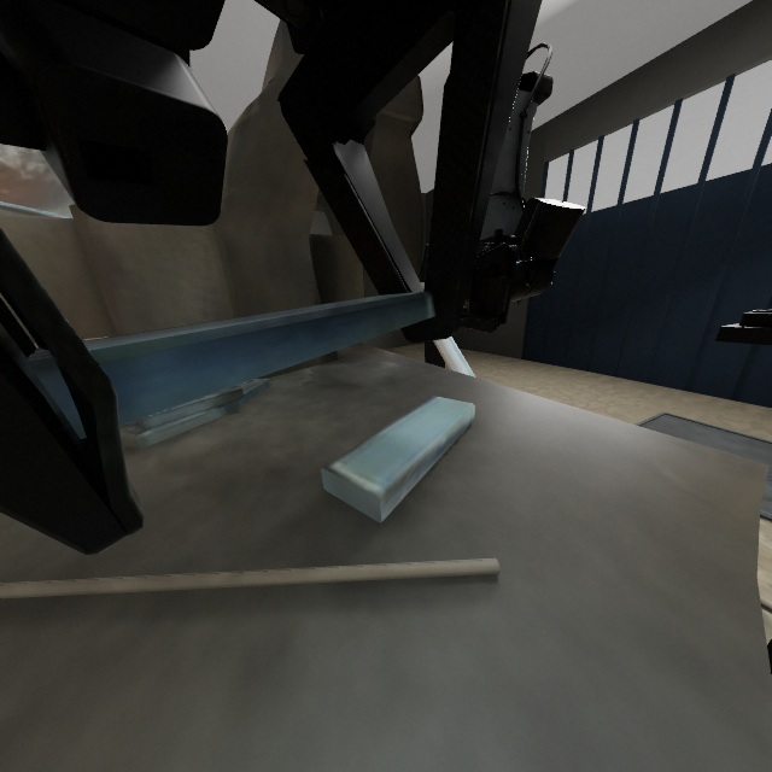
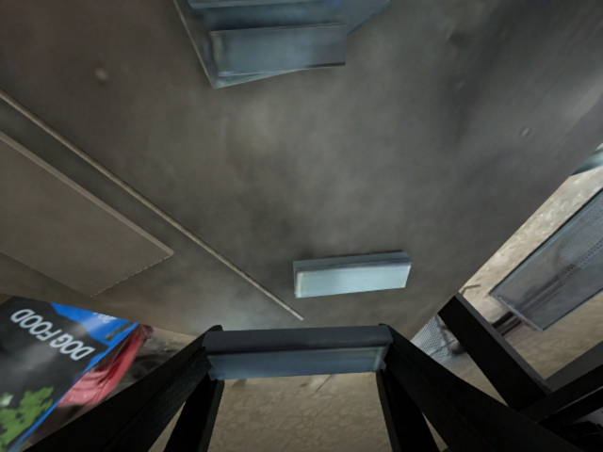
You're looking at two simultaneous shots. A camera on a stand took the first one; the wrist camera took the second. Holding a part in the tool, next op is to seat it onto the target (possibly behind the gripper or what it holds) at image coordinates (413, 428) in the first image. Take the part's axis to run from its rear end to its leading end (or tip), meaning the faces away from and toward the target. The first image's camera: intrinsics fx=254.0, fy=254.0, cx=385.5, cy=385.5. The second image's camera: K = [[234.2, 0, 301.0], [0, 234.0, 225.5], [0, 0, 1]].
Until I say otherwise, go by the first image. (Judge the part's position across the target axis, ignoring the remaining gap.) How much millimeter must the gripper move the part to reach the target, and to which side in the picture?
22 mm to the right
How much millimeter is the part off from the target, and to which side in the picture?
22 mm to the left
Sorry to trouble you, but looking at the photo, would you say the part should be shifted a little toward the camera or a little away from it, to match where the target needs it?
away
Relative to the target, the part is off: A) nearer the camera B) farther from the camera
A
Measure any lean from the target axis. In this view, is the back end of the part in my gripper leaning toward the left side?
Yes
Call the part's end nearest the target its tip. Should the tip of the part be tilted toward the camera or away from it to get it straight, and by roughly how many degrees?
Toward the camera, 3°
